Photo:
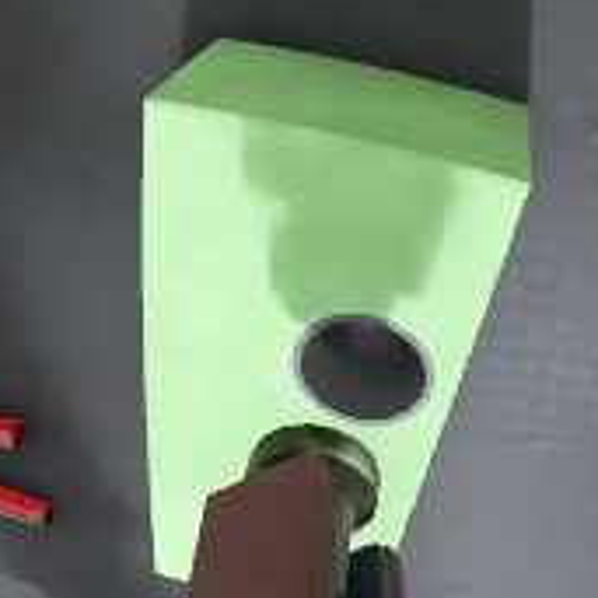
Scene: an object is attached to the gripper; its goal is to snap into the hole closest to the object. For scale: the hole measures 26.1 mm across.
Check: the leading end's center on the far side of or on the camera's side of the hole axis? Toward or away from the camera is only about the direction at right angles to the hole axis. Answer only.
Far side

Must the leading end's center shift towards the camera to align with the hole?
Yes

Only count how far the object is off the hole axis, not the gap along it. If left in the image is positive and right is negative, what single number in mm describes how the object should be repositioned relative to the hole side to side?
-4 mm

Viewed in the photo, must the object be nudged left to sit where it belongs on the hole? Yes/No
No

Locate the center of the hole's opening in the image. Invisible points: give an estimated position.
(362, 372)

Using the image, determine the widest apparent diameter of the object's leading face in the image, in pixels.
132

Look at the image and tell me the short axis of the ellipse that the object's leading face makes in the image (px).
89

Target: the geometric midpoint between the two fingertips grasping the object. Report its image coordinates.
(306, 543)

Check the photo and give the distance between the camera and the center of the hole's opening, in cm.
15.5 cm

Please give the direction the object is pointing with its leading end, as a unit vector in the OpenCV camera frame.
[0.08, -0.74, 0.67]

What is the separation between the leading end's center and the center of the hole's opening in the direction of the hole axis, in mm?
28

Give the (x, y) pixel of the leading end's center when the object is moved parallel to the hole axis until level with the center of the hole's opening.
(343, 373)
